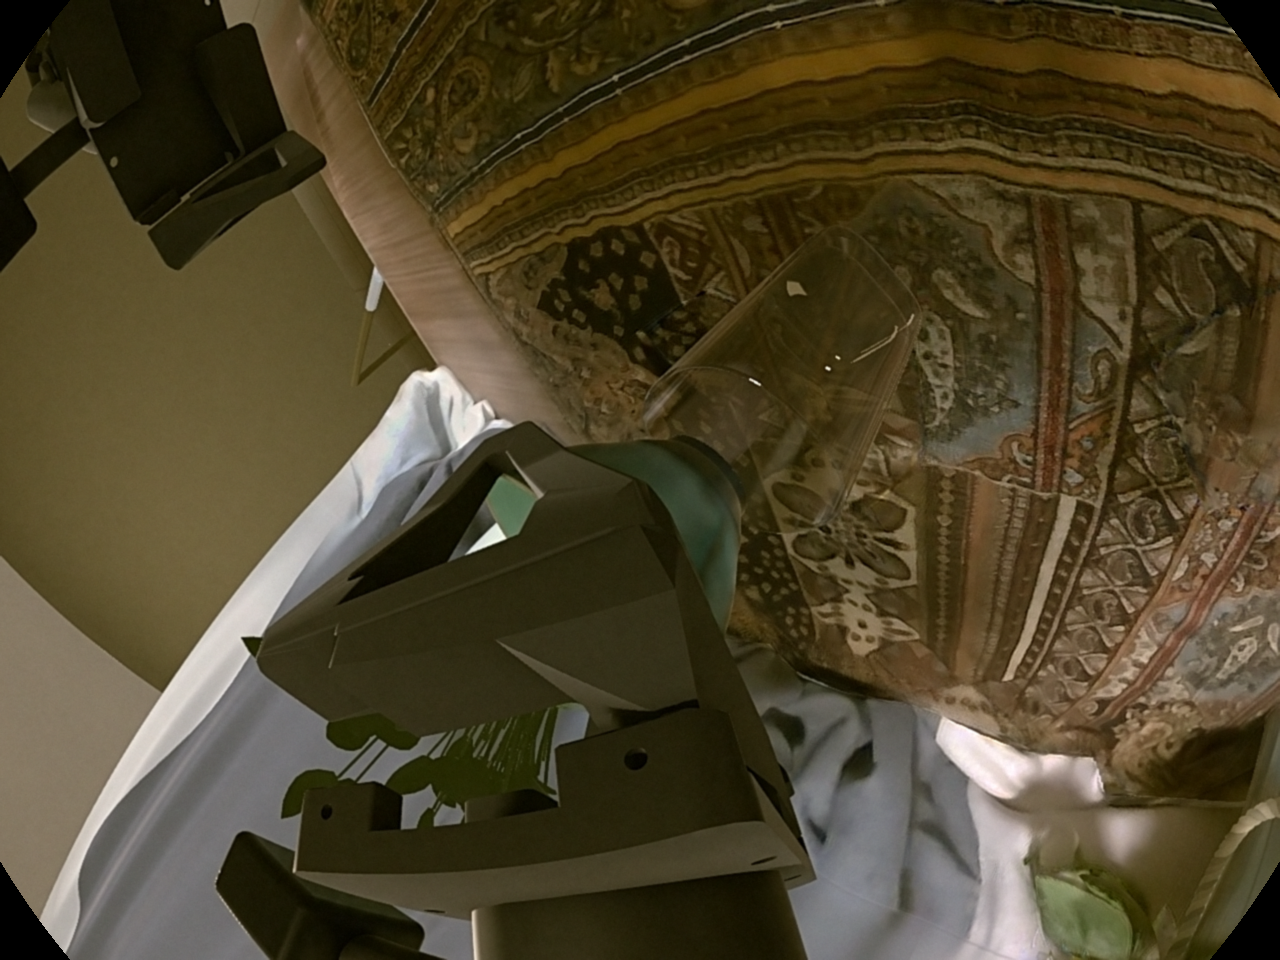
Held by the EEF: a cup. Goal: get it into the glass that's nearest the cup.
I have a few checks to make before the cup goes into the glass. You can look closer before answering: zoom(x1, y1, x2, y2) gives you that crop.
zoom(510, 190, 950, 630)
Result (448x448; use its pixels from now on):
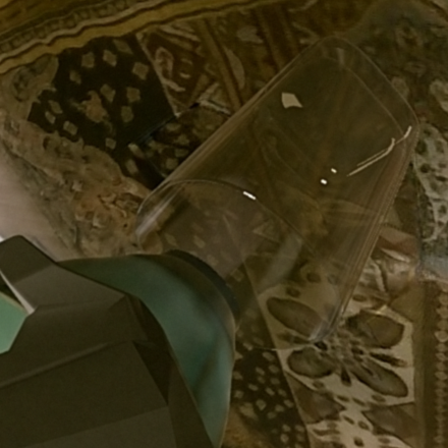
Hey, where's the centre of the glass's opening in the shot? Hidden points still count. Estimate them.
x=230, y=274
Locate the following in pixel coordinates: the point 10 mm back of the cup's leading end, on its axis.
x=176, y=314
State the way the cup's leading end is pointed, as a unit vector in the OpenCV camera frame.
[0.68, -0.60, 0.42]
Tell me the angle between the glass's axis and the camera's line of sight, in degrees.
56
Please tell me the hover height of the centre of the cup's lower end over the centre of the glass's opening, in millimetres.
7.8
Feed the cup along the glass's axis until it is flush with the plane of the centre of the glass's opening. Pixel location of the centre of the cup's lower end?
x=210, y=276
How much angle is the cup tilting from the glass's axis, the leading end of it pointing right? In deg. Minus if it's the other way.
8
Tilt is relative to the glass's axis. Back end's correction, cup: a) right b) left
a
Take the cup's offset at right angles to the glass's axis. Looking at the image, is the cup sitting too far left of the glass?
Yes
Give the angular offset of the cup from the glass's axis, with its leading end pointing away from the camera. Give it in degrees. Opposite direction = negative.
1
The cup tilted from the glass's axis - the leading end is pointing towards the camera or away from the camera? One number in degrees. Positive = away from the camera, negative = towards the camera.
1
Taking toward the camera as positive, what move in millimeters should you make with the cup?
7.7 mm
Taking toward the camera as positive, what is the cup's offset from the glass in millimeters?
-7.7 mm
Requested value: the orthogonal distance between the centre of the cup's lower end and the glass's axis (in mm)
9.0
